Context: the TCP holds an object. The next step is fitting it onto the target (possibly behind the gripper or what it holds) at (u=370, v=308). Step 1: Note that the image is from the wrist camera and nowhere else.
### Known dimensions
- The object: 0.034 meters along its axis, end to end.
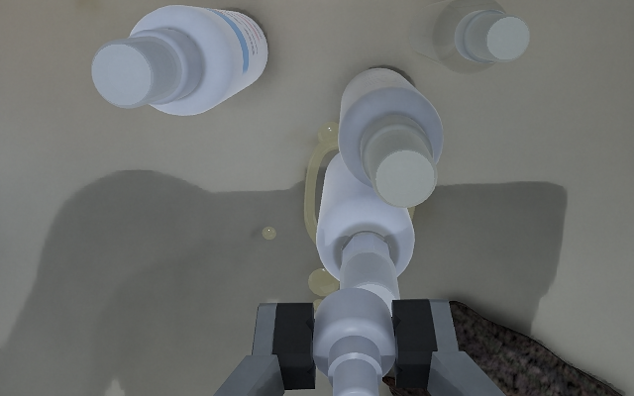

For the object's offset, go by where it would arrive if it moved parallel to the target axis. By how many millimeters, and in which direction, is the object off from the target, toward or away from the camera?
2.9 mm away from the camera

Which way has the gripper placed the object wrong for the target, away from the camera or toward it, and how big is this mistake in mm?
Away from the camera, 2.9 mm.

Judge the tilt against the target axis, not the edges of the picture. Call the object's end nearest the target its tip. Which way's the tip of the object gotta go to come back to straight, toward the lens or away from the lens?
Away

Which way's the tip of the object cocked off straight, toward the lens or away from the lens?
Toward

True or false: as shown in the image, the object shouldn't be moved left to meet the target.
True
